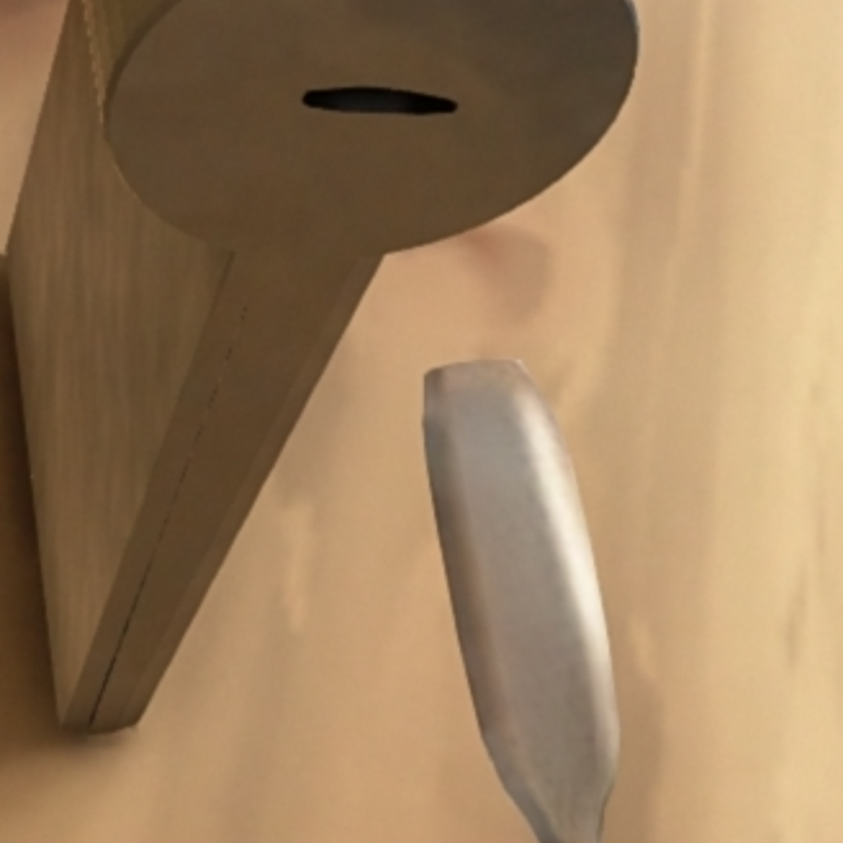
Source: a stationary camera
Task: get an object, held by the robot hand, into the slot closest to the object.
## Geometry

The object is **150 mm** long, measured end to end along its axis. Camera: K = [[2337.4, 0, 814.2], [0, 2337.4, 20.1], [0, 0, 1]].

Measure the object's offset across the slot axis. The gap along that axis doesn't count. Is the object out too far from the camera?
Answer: Yes
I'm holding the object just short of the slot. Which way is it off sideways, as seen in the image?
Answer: Right.
